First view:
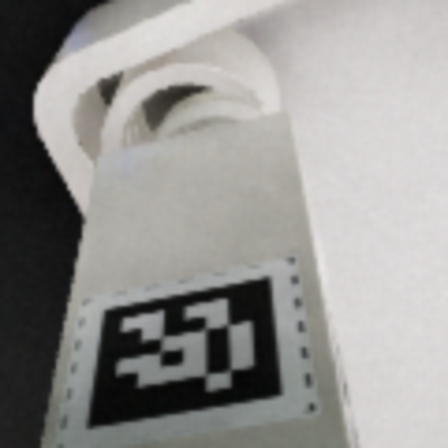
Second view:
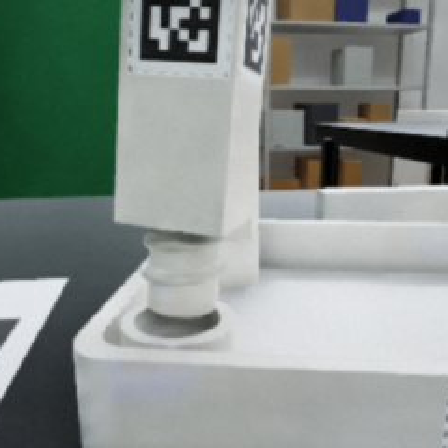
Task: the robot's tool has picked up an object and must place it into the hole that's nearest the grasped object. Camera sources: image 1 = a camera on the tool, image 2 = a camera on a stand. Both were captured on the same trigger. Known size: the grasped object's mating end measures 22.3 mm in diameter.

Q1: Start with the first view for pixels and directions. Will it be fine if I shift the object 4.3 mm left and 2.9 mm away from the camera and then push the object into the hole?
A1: No. Tilt the object's back end 5° left and 3° towards the camera, pivoting on its leading end. Then make that move, and slide it straight in.
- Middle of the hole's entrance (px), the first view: (188, 147)
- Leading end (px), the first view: (213, 140)
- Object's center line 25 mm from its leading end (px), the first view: (214, 211)
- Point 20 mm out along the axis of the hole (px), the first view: (177, 195)
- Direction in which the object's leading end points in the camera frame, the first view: [0.08, -0.56, 0.82]
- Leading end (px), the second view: (181, 305)
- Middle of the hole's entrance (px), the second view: (178, 317)
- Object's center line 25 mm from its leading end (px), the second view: (187, 223)
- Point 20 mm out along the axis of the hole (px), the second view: (175, 250)
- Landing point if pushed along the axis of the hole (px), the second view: (181, 310)
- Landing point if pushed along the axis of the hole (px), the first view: (213, 137)
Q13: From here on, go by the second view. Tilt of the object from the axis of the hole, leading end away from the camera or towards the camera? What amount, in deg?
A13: 1° towards
